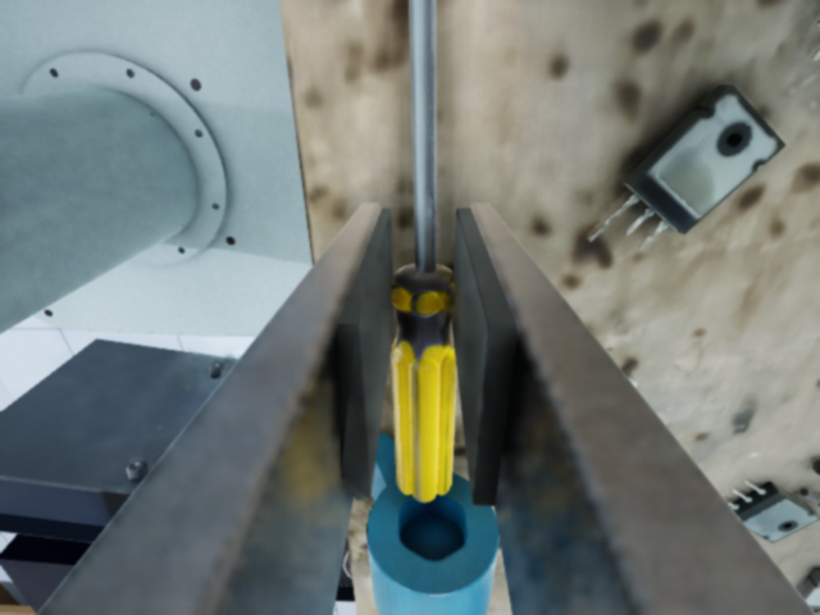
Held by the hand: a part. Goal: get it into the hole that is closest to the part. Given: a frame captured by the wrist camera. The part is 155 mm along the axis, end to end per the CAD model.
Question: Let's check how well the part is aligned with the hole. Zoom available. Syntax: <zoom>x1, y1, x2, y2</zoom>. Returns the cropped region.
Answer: <zoom>220, 260, 570, 610</zoom>
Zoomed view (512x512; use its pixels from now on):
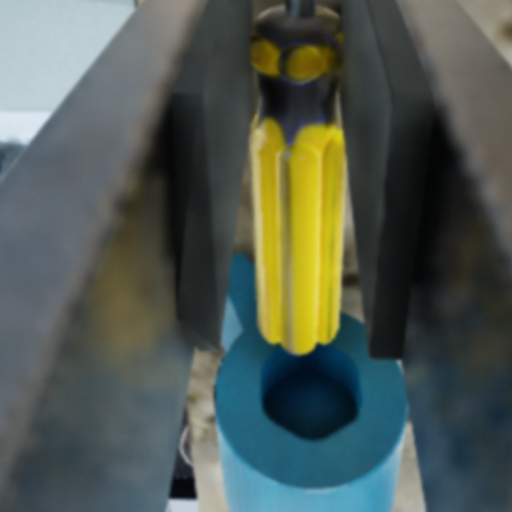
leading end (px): (298, 324)
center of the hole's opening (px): (310, 385)
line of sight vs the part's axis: 40 degrees
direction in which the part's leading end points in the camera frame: [0.02, 0.89, 0.46]
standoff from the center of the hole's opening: 4 mm
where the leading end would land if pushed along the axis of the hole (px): (298, 335)
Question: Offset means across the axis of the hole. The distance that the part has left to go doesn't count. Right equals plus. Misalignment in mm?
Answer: -3 mm
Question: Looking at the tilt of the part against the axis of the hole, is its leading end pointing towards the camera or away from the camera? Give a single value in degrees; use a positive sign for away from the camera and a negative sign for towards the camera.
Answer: -3
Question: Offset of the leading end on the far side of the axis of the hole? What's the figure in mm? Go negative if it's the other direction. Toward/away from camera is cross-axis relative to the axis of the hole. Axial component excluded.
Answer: 11
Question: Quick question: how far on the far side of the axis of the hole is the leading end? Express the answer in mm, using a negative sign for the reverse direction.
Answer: 11
